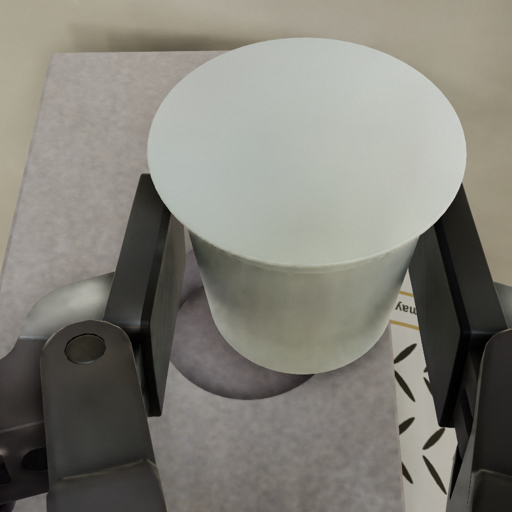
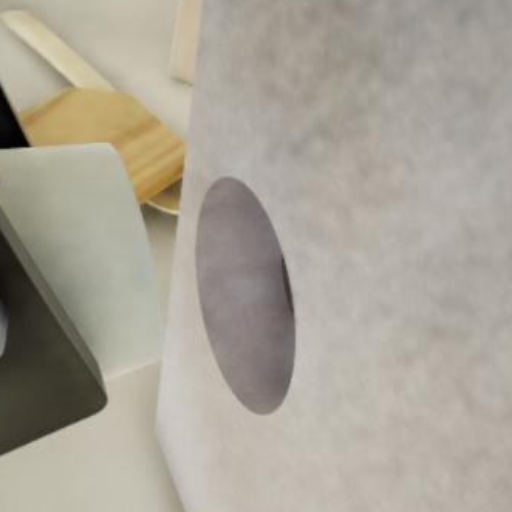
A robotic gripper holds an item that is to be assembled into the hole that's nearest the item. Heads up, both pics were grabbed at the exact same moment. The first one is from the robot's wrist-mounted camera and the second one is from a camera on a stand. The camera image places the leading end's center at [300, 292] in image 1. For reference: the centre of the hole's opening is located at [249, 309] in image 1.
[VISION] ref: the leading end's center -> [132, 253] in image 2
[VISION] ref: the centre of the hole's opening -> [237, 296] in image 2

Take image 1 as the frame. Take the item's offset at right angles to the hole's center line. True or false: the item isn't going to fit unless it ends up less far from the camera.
False
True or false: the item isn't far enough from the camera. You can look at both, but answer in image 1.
True
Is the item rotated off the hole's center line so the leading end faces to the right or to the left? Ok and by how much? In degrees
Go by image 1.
1° left
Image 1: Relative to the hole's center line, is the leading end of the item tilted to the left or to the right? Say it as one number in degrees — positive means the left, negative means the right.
1
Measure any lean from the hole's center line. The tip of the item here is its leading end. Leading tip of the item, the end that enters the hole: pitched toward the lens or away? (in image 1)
Toward the lens
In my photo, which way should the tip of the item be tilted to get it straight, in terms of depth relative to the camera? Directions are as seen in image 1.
Away from the camera
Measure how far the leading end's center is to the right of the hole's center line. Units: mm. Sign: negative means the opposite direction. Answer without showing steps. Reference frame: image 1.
11.1
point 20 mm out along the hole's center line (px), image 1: [244, 266]
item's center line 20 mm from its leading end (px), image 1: [302, 231]
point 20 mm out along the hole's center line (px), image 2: [120, 318]
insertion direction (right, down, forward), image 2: [0.85, -0.14, 0.51]
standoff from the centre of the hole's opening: 15.2 mm
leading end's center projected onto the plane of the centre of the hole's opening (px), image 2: [216, 242]
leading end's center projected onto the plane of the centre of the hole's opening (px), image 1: [299, 323]
